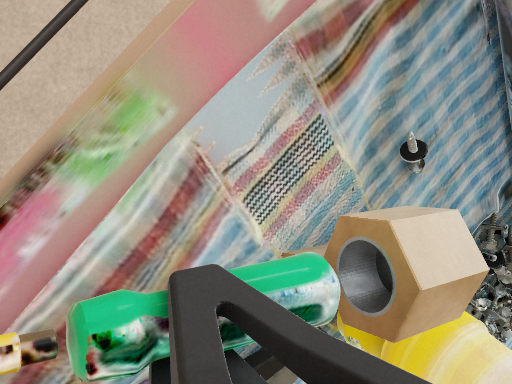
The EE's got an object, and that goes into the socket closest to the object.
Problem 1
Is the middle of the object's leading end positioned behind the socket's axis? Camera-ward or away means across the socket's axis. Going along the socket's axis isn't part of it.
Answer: No

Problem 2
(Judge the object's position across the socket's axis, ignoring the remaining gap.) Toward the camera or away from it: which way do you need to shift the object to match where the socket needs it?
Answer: Away

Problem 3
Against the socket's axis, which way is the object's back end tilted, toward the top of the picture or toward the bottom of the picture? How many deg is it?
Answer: 1 degree up

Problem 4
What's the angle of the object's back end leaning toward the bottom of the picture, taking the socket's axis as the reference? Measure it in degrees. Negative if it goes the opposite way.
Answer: -1

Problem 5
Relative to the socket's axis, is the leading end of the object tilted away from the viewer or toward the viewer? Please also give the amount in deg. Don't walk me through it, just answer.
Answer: 3 degrees away

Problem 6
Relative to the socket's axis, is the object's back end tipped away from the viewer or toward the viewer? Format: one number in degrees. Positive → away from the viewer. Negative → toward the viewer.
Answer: -3

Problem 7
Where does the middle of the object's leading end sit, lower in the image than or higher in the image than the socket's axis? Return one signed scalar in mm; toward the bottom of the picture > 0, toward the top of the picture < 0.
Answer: -0.3

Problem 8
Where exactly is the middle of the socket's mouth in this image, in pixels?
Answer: (364, 276)

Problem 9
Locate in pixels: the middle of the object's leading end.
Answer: (324, 285)

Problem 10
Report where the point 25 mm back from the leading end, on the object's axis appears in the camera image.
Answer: (263, 298)

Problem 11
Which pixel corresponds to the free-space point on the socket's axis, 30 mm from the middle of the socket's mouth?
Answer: (301, 292)

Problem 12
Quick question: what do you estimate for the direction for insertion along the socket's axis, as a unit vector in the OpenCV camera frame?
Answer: [0.84, -0.08, 0.54]

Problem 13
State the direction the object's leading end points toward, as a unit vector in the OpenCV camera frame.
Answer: [0.81, -0.04, 0.58]

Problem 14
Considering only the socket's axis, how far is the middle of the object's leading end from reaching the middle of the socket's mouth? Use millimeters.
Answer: 25.8 mm

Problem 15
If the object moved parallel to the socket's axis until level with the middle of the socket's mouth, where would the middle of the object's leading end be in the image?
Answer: (378, 271)

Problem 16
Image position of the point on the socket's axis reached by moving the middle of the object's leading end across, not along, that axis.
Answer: (311, 289)
